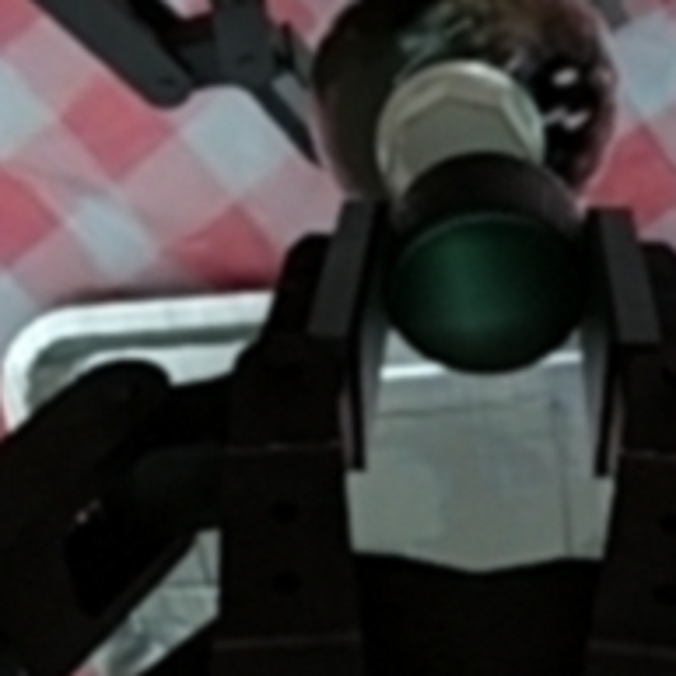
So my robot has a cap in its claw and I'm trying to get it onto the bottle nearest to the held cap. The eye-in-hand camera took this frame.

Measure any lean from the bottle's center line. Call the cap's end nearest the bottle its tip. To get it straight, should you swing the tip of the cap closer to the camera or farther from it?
farther

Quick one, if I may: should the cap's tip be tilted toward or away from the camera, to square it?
Away

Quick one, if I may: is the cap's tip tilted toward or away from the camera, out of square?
Toward

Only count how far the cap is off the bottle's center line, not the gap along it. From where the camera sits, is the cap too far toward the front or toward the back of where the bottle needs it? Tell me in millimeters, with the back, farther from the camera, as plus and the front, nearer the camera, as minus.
+7.5 mm

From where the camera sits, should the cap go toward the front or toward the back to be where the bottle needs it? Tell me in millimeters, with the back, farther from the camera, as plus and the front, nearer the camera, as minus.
-7.5 mm

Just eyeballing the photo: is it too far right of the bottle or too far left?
It's too far right.
